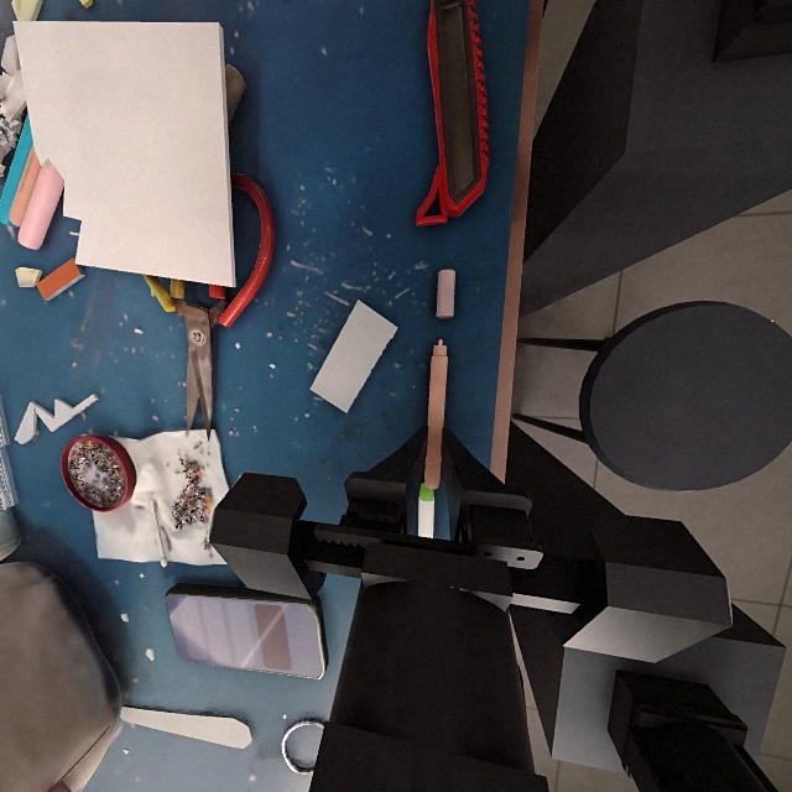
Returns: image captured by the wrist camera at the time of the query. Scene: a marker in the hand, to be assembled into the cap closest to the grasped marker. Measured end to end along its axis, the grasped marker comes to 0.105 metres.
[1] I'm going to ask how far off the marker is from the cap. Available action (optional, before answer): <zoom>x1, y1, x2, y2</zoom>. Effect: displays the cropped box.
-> <zoom>350, 280, 480, 410</zoom>
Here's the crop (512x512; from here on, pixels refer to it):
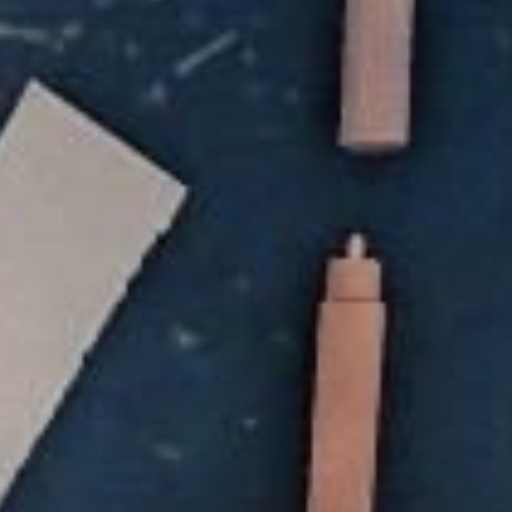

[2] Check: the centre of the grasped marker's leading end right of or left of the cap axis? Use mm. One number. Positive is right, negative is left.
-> -2.2

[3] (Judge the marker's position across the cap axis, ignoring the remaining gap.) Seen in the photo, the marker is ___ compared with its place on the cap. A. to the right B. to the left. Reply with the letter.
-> B

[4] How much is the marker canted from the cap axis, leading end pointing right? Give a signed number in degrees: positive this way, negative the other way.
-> 1

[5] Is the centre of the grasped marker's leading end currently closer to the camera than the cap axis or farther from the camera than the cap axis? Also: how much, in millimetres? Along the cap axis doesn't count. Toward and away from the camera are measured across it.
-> Hard to tell from this view: somewhere between 7.0 mm closer and 15.0 mm farther. A closer look or another angle would help.

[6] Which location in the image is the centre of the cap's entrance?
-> (372, 147)

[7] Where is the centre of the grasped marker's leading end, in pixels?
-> (356, 235)

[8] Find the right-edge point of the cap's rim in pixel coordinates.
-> (401, 146)

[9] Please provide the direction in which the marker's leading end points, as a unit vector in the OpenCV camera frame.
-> [0.05, -1.00, -0.04]

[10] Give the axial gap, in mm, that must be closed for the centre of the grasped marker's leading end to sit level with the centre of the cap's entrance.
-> 14.8 mm

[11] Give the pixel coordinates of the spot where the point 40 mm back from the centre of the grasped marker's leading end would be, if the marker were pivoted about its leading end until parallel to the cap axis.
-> (347, 458)

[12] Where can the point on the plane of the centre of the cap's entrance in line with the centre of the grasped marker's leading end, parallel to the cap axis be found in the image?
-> (360, 149)
